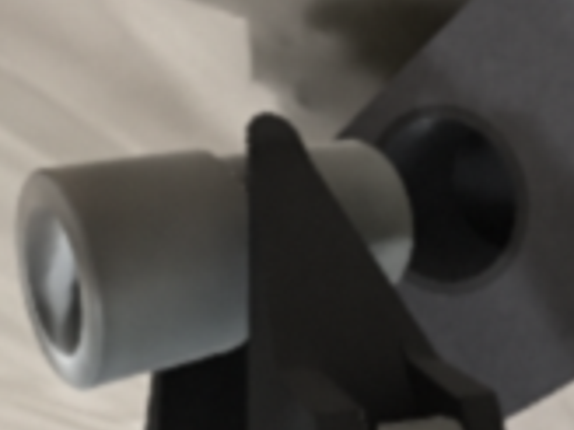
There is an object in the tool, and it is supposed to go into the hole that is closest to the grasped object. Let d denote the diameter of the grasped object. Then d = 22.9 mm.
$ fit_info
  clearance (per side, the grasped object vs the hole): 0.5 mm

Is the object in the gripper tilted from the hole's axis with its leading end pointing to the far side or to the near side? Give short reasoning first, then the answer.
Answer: Leading end at (357, 218)
30 mm back along its center line: (152, 260)
If it were straight, that would be at (183, 262)
The difference has a component of 34.1 px to the far side
At about 5.89 px/mm, that's 34.1 / 5.89 = 5.8 mm
Its back end leans asin(5.8 / 30) = 11° that way, so its leading end points to the near side
Answer: near side

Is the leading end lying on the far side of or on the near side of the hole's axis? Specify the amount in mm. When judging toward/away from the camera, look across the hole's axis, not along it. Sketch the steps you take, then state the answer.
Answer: Leading end at (357, 218), hole at (440, 201)
Gap along the axis ≈ 15.9 mm
Pushed straight in, it lands at (420, 202)
Its miss has a component of 19.7 px to the far side
Scale that way ≈ 5.84 px/mm
Offset = 19.7 / 5.84 = 3.4 mm
Answer: 3.4 mm to the far side
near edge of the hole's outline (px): (513, 182)
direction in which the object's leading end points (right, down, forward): [0.79, -0.16, 0.59]
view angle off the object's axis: 48°
